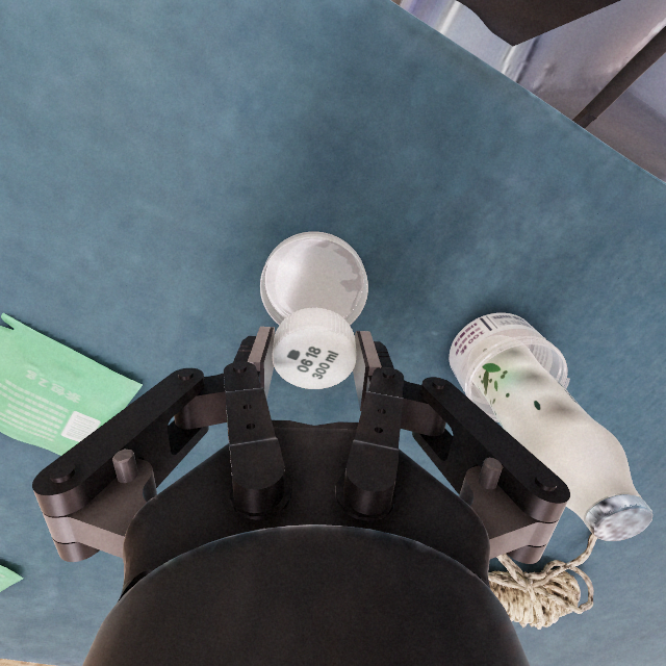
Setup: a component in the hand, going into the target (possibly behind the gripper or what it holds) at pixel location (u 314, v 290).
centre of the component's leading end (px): (314, 338)
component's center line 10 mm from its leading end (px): (314, 351)
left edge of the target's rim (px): (261, 289)
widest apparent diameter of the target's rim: 105 px
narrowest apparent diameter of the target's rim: 97 px
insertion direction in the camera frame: [-0.04, -0.48, 0.87]
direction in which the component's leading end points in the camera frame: [-0.02, -0.62, 0.79]
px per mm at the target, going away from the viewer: 1.7
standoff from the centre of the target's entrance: 27 mm
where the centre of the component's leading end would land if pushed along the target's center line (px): (315, 315)
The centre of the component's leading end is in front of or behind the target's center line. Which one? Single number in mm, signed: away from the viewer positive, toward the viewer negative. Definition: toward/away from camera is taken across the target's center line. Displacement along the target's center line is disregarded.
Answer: 15
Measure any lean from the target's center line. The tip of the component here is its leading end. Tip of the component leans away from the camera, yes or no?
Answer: No
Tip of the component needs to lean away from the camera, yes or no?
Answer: Yes
